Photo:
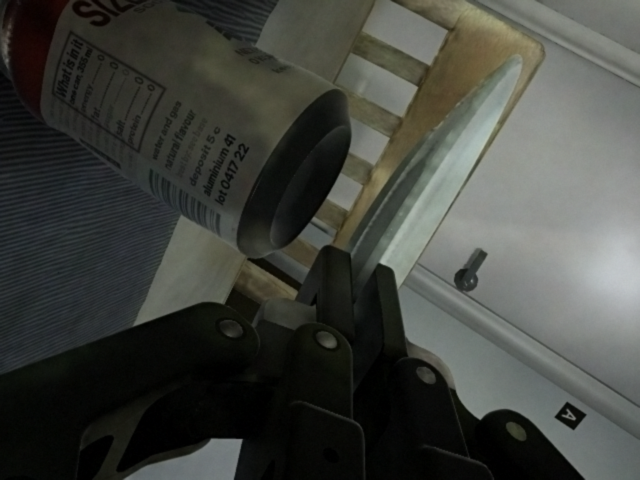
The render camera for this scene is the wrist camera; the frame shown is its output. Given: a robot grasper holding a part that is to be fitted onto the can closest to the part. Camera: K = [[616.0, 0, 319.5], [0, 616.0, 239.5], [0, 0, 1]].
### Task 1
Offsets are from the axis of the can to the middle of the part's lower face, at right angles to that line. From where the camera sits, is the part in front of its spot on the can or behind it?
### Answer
behind
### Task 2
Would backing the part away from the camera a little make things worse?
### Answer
Yes
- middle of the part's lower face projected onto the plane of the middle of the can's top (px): (319, 186)
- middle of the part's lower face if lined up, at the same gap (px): (371, 231)
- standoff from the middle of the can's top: 25.8 mm
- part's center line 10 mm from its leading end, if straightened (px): (403, 240)
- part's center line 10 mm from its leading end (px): (403, 240)
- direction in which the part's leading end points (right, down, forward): [-0.82, -0.53, 0.20]
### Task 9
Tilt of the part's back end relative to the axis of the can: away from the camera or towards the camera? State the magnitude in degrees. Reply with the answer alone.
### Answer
0 degrees
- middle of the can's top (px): (309, 191)
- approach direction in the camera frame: [-0.82, -0.54, 0.21]
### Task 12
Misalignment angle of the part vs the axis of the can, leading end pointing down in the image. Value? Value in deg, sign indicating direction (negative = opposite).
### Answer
1
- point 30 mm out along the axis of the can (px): (381, 238)
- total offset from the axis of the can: 8.9 mm
